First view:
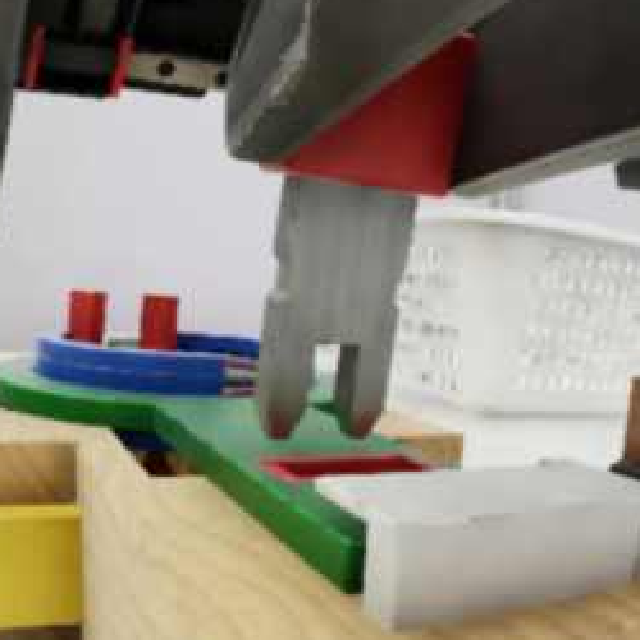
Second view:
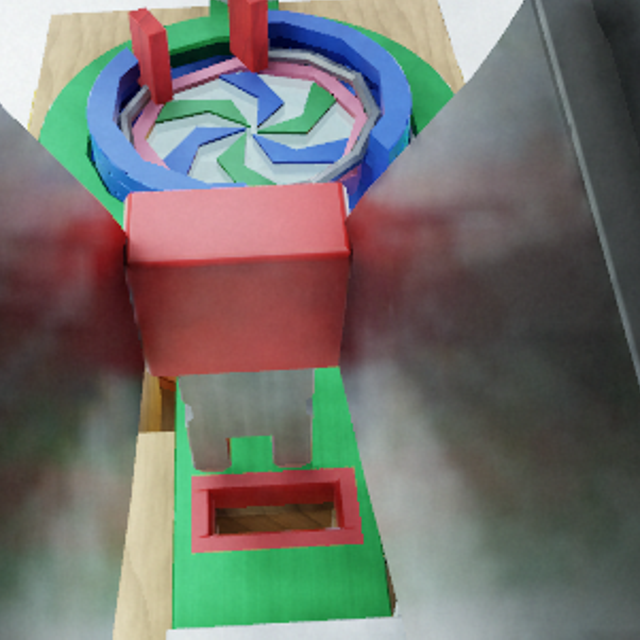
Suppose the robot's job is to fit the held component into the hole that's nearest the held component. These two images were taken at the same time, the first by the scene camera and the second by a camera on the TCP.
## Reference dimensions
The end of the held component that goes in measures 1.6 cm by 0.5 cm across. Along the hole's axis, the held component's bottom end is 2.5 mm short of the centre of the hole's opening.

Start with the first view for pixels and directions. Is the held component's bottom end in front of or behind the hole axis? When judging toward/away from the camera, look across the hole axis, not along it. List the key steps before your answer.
The first view: lower end at (315, 436), hole at (355, 466)
The second view: lower end at (252, 462), hole at (274, 508)
Let g be the gap along the axis, d the offset away from the first view's camera, and s the offset to the right in the first view
s ≈ -5.2 mm
In the first view it looks 3.4 mm out along the axis: 0.97 g + 0.22 d + 0.01 s = 3.4
In the second view it looks 6.4 mm out along the axis: 0.51 g + 0.77 d - 0.38 s = 6.4
Solving: g = 2.7 mm, d = 4.0 mm
So: Behind

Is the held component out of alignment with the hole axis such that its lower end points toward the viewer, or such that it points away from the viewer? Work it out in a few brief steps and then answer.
If it were straight, the held component would be seen about 79° from end-on
It's seen about 73° from end-on
Its rear end leans 79 - 73 = 6° toward the viewer, so its lower end points away from the viewer
So: Away

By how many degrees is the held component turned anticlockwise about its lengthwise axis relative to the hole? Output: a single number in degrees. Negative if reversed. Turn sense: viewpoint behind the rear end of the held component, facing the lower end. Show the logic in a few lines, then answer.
Across its lower end, its midline runs from (262, 437) to (365, 435)
Matched to the hole, that would run from (262, 437) to (365, 435)
So it's rolled about 0°
So: 0

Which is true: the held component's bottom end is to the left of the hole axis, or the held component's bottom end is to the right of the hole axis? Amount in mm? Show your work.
Lower end at (315, 436), hole at (355, 466)
Gap along the axis ≈ 2.5 mm
Pushed straight in, it lands at (314, 456)
Its miss has a component of 42.0 px to the left
Scale that way ≈ 8.12 px/mm
Offset = 42.0 / 8.12 = 5.2 mm
So: Left, 5.2 mm

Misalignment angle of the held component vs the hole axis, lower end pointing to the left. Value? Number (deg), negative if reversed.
3

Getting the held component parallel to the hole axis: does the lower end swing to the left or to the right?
Right

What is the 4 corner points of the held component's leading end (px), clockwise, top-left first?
(257, 432), (359, 431), (372, 440), (267, 441)

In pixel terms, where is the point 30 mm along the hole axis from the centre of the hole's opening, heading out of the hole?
(377, 216)

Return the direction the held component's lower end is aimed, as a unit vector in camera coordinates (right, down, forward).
[-0.17, 0.96, 0.21]

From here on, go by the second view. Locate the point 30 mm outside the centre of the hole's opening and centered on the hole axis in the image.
(269, 372)

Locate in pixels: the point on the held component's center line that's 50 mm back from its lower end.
(237, 233)

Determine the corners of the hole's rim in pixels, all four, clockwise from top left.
(210, 491), (336, 484), (341, 526), (211, 533)

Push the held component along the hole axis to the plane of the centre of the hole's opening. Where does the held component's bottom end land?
(253, 472)

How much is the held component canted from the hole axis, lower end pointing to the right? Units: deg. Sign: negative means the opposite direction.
0
